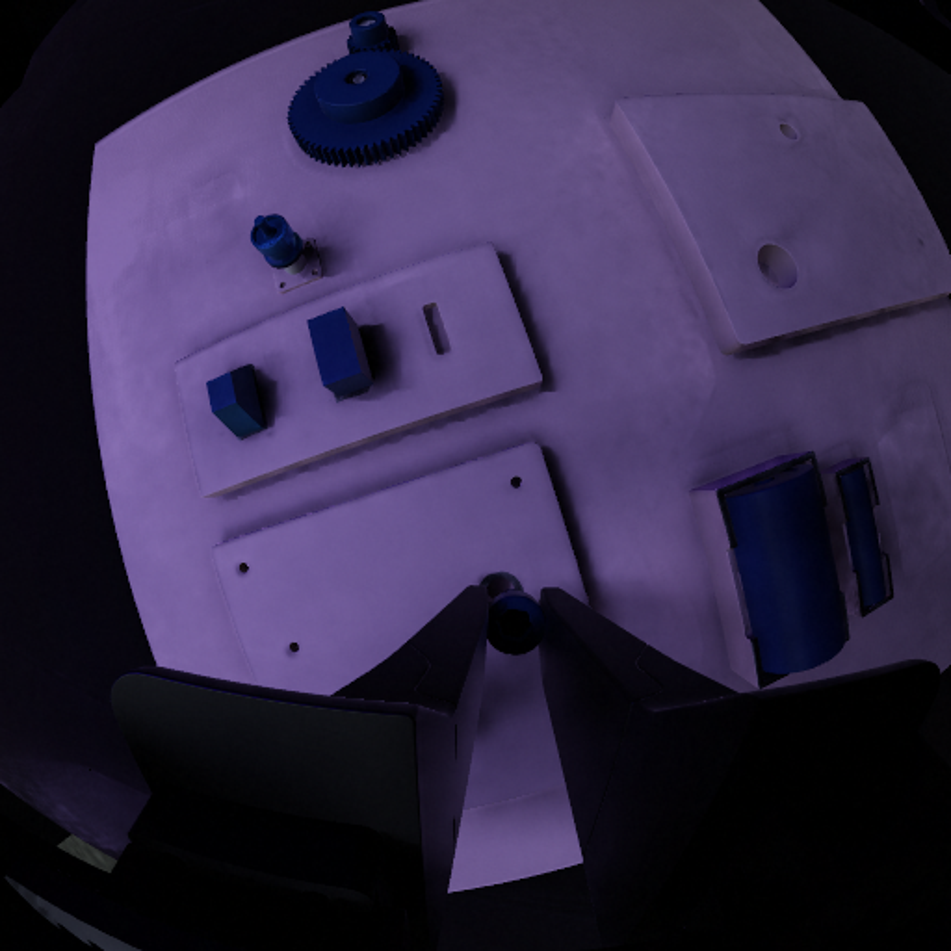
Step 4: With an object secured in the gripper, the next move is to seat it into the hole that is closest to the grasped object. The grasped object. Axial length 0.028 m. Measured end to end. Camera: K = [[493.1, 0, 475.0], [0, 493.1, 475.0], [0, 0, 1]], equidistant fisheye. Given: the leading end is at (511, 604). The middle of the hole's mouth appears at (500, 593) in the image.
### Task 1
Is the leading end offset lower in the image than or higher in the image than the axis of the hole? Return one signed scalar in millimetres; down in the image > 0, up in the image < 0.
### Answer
-0.6
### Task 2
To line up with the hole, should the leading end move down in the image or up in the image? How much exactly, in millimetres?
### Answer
Down, 0.6 mm
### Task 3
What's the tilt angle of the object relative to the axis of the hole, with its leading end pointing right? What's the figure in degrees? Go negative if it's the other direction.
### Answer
1
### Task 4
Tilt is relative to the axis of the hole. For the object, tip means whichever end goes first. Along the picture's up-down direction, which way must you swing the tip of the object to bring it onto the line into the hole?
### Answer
Upward
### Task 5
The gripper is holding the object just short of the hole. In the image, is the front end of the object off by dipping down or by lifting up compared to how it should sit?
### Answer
down
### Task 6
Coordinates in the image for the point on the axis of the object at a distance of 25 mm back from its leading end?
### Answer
(514, 622)
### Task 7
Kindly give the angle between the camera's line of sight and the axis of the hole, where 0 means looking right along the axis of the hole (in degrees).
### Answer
12°
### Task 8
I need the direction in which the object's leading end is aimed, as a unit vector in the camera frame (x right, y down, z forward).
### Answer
[0.05, 0.11, 0.99]
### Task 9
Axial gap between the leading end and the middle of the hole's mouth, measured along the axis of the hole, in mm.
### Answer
Hard to tell when looking along the axis: probably 15 to 31 mm. A side view would help.
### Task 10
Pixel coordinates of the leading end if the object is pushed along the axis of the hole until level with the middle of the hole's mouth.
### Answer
(508, 590)
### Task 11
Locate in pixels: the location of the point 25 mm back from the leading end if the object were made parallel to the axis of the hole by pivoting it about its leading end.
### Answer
(517, 630)
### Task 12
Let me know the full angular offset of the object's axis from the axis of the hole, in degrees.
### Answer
4°
